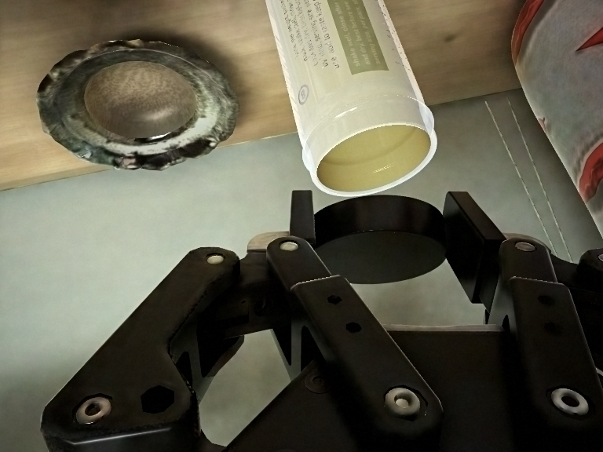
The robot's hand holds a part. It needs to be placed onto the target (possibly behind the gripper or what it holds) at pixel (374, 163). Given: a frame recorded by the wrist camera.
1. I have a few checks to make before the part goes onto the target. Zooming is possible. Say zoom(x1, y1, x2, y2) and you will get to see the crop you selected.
zoom(250, 20, 490, 260)
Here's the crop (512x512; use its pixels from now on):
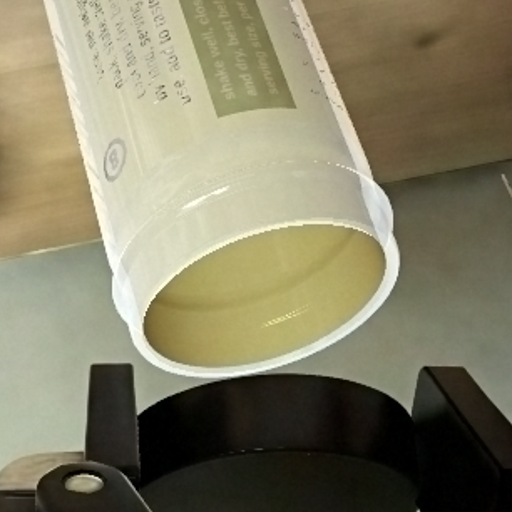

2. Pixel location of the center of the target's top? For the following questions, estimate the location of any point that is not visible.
(265, 306)

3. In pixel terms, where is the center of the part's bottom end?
(263, 446)

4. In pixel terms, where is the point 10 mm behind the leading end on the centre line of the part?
(267, 499)

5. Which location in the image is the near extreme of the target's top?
(244, 229)

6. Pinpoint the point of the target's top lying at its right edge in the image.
(403, 261)

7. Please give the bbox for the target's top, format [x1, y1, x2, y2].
[130, 216, 401, 378]

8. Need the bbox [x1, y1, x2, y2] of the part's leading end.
[118, 372, 414, 504]

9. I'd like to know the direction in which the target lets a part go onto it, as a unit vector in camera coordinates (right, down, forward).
[-0.20, -0.88, 0.43]

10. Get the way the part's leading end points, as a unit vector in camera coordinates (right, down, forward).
[0.00, -0.89, 0.45]

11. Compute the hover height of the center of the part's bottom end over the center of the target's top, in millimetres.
17 mm

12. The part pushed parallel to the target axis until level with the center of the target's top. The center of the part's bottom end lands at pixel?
(238, 364)

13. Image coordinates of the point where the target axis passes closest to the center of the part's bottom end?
(294, 394)

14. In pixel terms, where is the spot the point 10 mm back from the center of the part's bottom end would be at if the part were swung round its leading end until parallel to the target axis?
(279, 498)

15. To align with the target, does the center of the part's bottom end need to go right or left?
right

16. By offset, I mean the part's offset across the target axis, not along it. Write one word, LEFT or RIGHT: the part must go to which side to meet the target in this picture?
RIGHT

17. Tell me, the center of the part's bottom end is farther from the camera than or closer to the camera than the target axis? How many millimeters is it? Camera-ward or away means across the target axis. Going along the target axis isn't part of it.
farther, 17 mm

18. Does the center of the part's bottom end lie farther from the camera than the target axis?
yes

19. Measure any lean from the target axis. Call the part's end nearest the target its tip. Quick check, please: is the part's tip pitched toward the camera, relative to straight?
No

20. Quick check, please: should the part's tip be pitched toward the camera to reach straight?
Yes
